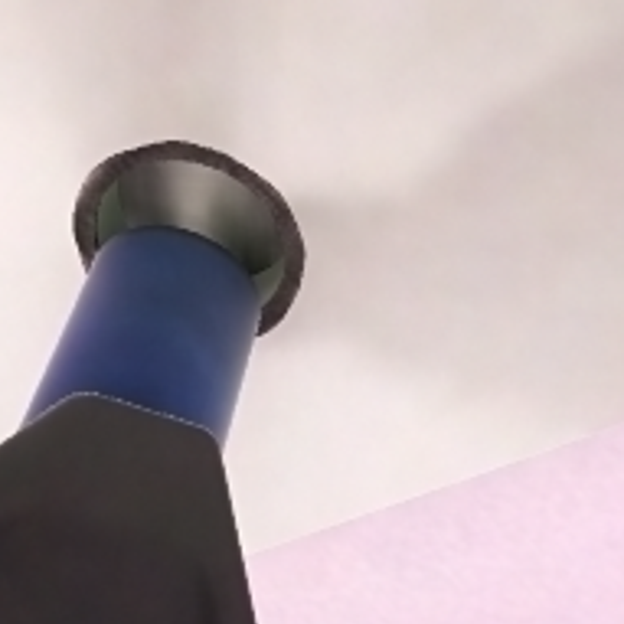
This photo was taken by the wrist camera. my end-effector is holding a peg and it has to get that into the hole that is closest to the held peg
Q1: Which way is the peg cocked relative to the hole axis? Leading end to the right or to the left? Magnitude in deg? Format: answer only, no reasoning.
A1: 2 deg left

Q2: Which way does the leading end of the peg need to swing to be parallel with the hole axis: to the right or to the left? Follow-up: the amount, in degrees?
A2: 2 deg right

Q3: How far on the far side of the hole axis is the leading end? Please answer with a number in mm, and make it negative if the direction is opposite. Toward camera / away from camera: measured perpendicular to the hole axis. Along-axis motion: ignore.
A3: 3.2

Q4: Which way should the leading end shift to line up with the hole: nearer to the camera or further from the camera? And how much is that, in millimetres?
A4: 3.2 mm nearer

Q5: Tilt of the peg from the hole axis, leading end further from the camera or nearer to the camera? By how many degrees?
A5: 5 deg nearer
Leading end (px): (175, 292)
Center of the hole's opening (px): (187, 246)
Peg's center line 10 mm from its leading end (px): (147, 370)
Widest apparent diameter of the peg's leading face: 176 px
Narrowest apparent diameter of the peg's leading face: 130 px
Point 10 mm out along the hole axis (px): (159, 312)
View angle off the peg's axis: 43 deg
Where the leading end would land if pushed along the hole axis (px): (182, 275)
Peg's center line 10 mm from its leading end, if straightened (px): (146, 362)
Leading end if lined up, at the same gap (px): (180, 263)
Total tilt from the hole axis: 5 deg
